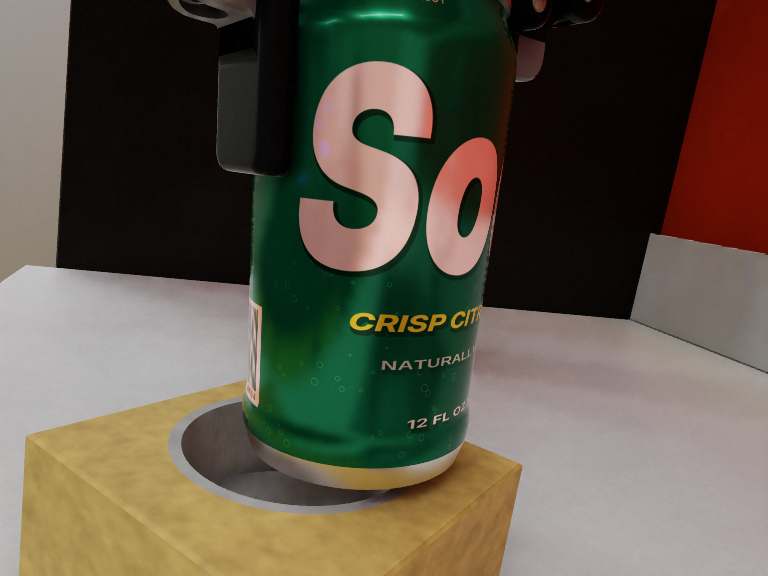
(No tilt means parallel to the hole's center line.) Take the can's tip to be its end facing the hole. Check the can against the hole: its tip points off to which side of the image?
Right
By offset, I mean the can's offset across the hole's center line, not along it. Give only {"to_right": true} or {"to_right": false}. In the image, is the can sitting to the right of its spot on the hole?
{"to_right": true}
